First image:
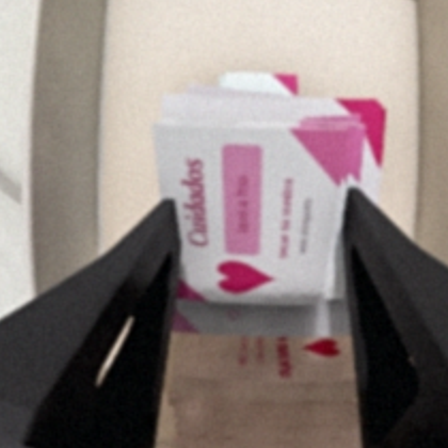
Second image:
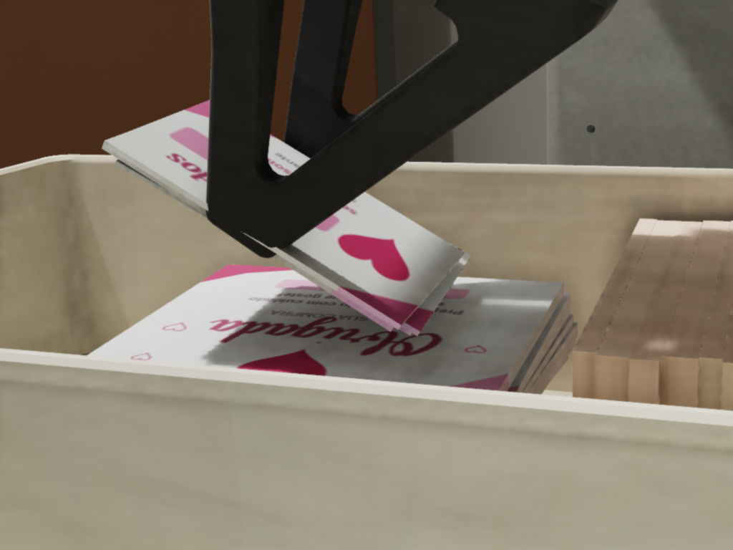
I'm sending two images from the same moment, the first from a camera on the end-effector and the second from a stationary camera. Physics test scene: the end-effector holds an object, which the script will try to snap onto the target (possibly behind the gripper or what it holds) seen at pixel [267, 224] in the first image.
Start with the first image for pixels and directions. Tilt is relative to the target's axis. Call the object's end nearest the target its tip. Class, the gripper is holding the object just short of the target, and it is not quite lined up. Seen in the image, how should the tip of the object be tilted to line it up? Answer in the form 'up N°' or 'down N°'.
down 30°

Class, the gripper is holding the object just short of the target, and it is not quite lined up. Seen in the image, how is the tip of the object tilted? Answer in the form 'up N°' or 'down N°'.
up 30°

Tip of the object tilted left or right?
Right

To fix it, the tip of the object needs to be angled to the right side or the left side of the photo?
It needs to be angled to the left side.

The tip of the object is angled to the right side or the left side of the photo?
It is angled to the right side.

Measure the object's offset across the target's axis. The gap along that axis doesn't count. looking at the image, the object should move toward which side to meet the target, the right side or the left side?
the left side

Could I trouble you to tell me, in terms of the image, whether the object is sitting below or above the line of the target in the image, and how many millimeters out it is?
Above, 6 mm
